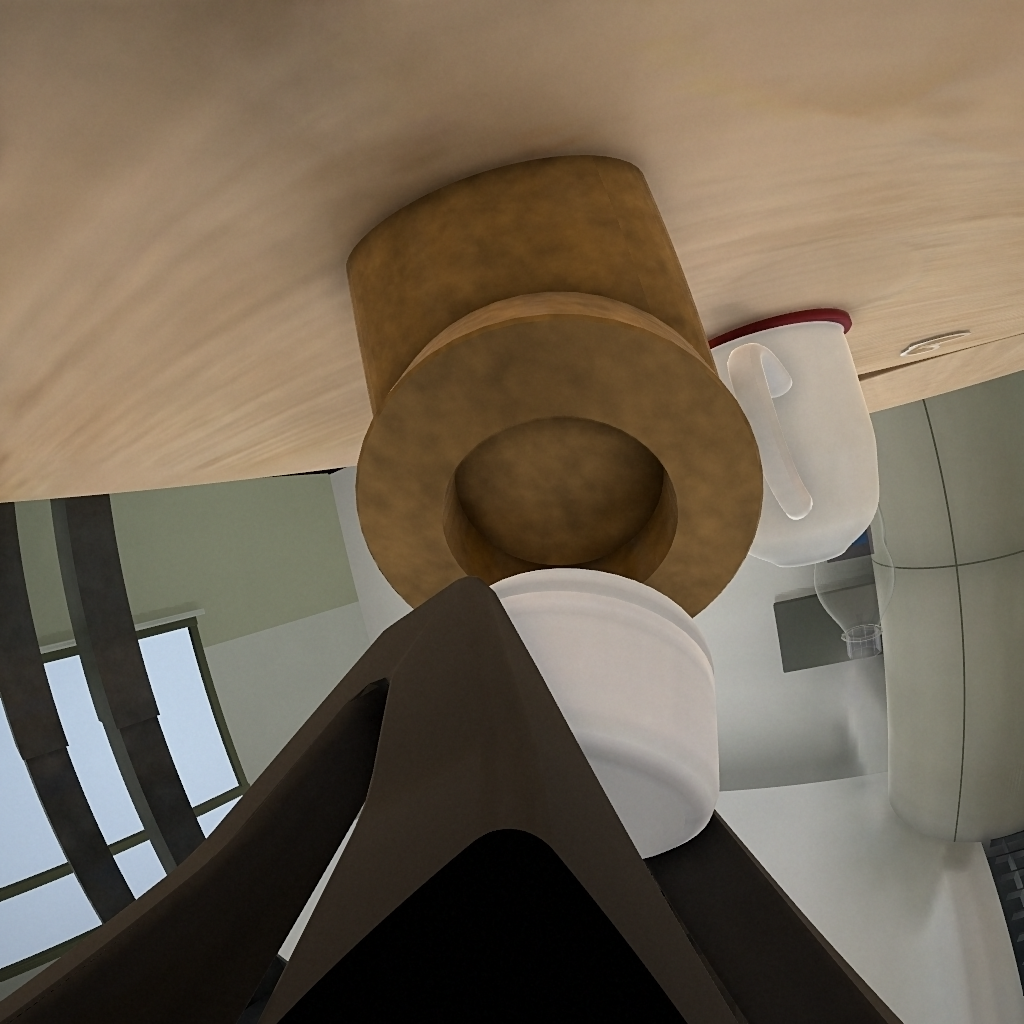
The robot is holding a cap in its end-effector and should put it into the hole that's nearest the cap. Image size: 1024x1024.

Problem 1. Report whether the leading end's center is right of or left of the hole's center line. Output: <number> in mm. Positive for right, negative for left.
2.1
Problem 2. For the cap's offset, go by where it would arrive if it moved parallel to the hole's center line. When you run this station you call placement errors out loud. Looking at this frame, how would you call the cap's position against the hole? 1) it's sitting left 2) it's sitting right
2
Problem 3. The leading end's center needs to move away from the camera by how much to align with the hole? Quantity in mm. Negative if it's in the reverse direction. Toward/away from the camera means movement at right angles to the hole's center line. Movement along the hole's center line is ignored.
-6.0
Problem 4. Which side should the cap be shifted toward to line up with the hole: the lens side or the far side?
the lens side
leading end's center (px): (579, 657)
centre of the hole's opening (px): (560, 526)
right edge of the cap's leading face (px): (705, 665)
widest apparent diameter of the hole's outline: 236 px
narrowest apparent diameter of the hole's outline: 194 px
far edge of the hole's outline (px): (563, 611)
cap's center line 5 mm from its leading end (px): (574, 689)
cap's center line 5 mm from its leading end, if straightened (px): (581, 689)
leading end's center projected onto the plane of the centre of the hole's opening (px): (575, 557)
